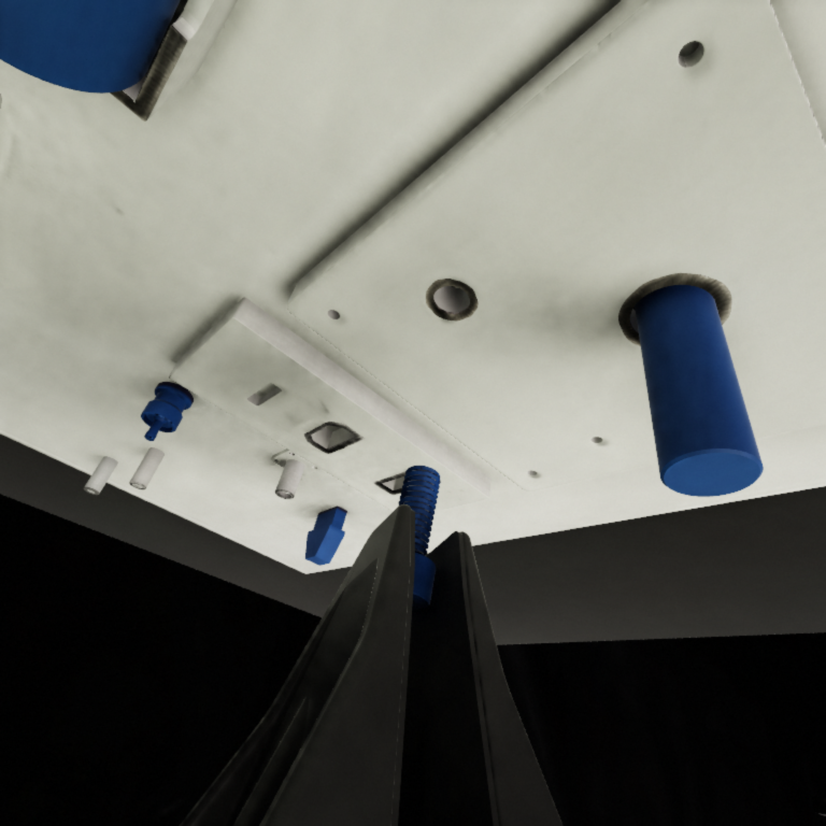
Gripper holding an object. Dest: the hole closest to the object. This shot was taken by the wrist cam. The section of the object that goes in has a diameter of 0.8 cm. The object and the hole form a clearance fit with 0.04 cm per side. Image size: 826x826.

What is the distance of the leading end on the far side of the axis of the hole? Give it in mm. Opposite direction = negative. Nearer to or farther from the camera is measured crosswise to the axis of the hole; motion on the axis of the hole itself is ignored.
17.0
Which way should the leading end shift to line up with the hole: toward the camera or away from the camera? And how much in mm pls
toward, 17.0 mm
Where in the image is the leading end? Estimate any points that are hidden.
(423, 474)
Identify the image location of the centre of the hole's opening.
(451, 300)
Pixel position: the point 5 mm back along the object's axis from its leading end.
(419, 494)
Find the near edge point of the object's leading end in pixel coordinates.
(425, 466)
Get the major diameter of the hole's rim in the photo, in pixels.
37 px
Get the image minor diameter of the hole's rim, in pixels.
28 px
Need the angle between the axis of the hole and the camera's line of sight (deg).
42°
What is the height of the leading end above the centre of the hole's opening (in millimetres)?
38.7 mm
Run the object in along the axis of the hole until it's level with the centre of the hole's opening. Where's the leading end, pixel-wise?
(450, 349)
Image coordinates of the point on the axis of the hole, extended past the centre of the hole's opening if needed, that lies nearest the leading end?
(421, 432)
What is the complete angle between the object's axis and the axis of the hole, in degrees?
1°
